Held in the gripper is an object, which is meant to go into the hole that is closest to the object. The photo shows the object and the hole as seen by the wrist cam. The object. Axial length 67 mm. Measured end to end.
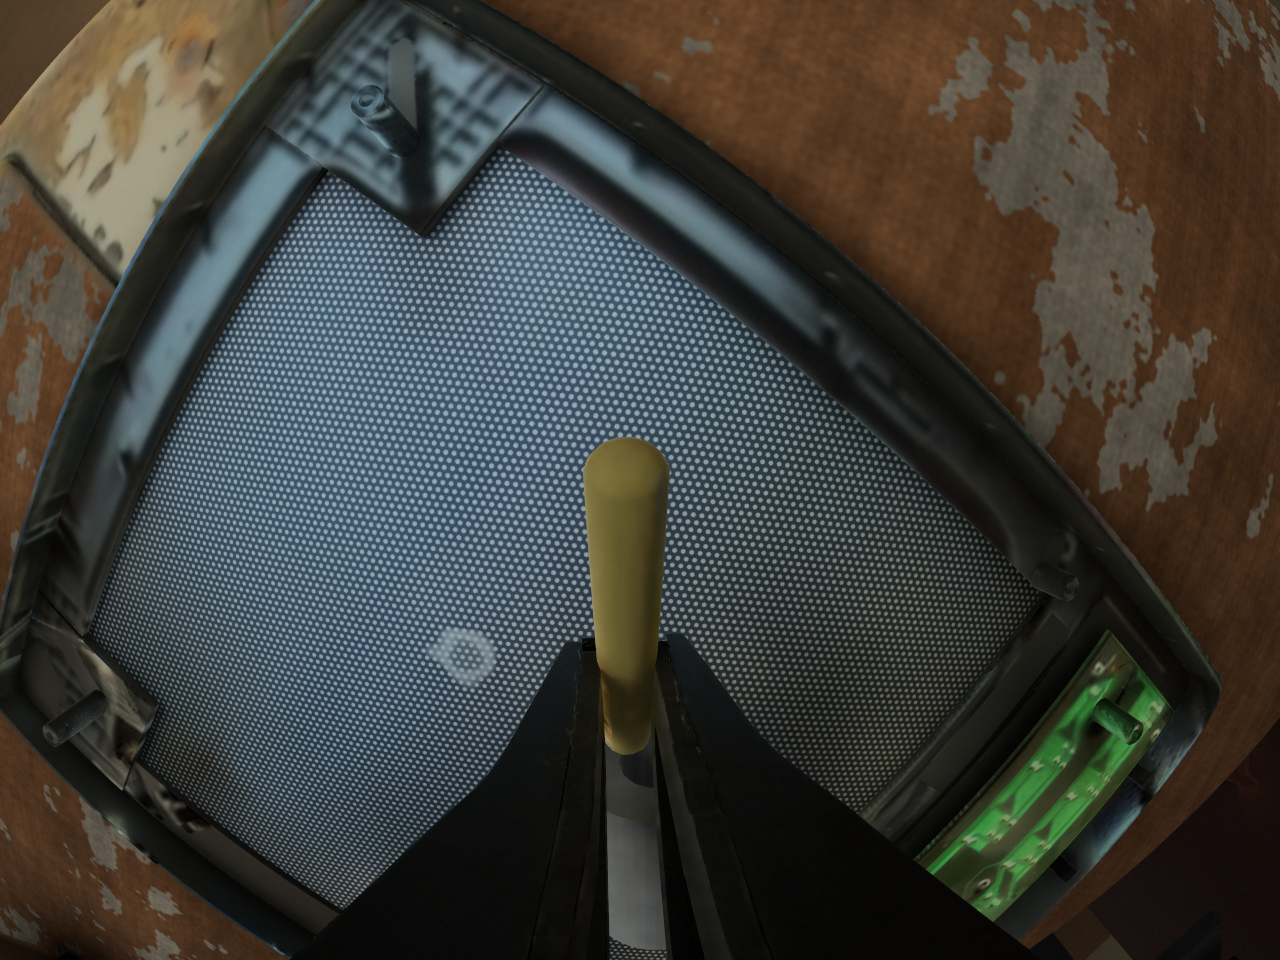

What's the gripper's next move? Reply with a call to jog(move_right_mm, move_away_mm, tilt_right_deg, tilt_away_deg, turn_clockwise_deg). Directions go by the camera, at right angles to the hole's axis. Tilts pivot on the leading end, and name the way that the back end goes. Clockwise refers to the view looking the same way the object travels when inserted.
jog(4.8, -0.2, -1, 24, 0)
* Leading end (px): [626, 737]
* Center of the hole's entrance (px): [654, 760]
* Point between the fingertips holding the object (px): [626, 670]
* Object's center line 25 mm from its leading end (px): [626, 673]
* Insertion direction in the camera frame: [0.01, 0.93, 0.38]
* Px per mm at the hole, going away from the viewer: 4.0
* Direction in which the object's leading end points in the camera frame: [-0.01, 0.69, 0.72]
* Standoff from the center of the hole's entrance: 6 mm
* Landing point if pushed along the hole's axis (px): [627, 760]
